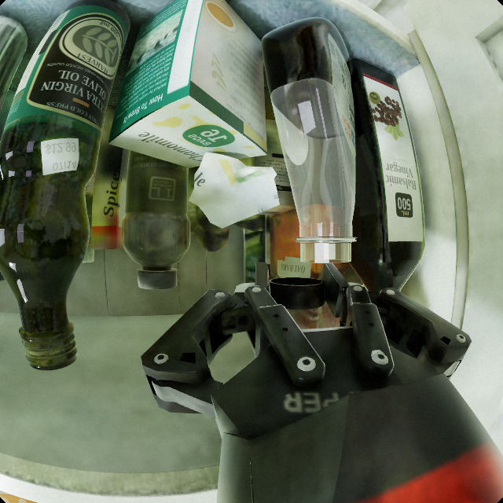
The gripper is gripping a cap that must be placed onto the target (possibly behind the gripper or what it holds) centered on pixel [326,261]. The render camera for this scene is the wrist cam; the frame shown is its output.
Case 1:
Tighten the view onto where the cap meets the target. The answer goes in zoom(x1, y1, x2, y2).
zoom(190, 200, 360, 370)
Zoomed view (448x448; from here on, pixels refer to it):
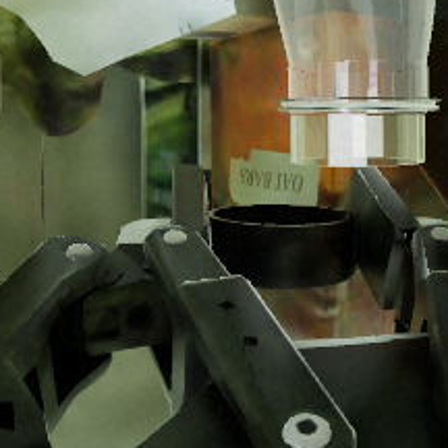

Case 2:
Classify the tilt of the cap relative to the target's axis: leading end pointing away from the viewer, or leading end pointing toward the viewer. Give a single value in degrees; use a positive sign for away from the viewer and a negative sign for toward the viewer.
-1

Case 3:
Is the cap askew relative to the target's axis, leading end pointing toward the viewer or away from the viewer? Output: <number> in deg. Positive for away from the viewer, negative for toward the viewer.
-1
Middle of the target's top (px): (358, 162)

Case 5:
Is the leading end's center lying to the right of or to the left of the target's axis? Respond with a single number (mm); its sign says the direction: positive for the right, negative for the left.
-19.4
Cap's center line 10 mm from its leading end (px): (279, 251)
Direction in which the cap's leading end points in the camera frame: [-0.01, -1.00, -0.03]
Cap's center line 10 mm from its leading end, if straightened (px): (279, 251)

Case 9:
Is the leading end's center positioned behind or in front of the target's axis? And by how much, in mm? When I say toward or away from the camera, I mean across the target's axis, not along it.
Can't tell exactly from this view: somewhere between 3.0 mm in front and 21.0 mm behind. I'd look again from closer, or from another side.
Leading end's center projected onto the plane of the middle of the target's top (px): (281, 161)
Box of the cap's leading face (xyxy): [205, 202, 355, 225]
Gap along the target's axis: 13.2 mm
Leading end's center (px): (280, 212)

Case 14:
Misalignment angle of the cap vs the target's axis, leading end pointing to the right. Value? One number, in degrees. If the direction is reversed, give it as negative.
0

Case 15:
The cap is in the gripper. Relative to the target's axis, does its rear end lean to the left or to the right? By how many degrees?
0°
